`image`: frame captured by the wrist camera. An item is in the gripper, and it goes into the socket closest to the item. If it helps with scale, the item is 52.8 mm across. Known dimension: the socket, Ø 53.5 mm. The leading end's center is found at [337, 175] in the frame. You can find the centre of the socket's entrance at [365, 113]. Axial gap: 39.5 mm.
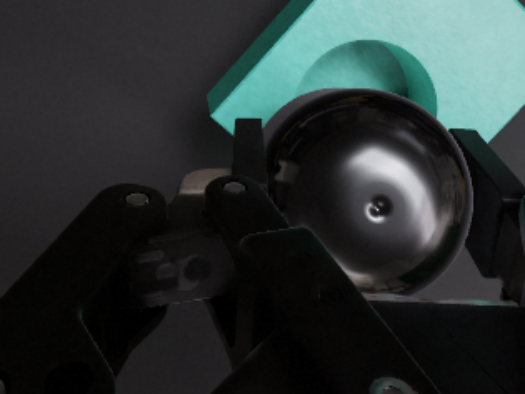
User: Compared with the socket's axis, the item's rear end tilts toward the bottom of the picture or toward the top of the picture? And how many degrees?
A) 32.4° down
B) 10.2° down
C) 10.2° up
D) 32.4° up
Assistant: C
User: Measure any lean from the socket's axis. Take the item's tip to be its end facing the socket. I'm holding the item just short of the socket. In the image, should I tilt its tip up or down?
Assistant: Up
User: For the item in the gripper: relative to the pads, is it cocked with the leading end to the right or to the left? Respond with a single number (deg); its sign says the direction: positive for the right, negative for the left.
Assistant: 0.2
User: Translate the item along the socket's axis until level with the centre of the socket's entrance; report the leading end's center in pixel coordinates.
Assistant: [310, 142]
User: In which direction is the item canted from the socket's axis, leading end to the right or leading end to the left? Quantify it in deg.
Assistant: Right, 4.4°
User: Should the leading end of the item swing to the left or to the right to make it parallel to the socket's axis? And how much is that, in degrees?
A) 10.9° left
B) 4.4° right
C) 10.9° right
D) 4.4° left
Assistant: D
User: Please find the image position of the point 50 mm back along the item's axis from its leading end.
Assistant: [375, 206]
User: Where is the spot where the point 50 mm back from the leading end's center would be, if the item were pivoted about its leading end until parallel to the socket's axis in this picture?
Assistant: [392, 246]
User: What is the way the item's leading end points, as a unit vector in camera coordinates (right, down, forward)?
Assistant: [0.03, 0.03, 1.00]
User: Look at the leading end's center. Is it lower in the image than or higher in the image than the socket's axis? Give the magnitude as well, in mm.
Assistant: Lower, 10 mm
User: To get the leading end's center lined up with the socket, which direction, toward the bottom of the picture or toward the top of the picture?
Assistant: Up
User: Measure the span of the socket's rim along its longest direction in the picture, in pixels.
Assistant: 149 px
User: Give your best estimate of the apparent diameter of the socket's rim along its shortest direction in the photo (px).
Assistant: 141 px
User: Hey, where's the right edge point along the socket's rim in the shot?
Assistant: [437, 112]
